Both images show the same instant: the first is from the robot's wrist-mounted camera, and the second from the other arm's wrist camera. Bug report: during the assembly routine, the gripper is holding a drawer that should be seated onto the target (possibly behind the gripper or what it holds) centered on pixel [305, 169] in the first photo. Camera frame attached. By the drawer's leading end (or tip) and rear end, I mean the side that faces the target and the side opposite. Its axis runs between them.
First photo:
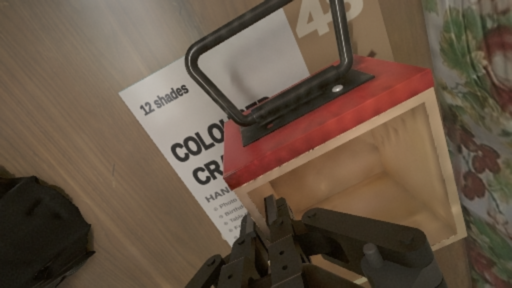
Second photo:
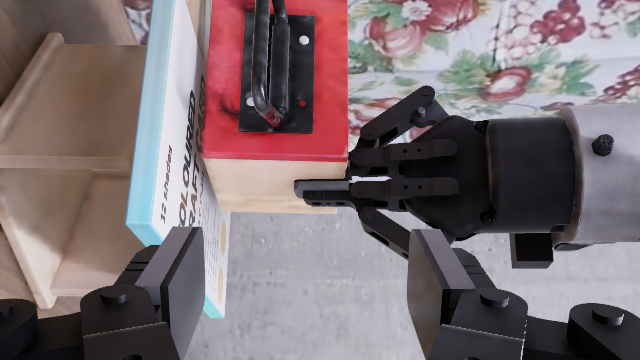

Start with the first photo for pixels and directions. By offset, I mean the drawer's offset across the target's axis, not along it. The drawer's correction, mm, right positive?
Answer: -3.7 mm
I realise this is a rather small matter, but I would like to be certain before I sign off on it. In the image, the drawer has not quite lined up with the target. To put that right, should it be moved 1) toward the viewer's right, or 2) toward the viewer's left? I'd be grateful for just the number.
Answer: 2
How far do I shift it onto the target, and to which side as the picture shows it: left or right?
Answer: 3.7 mm to the left
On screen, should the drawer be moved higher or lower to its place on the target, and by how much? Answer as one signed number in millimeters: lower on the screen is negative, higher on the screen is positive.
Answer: -25.3 mm
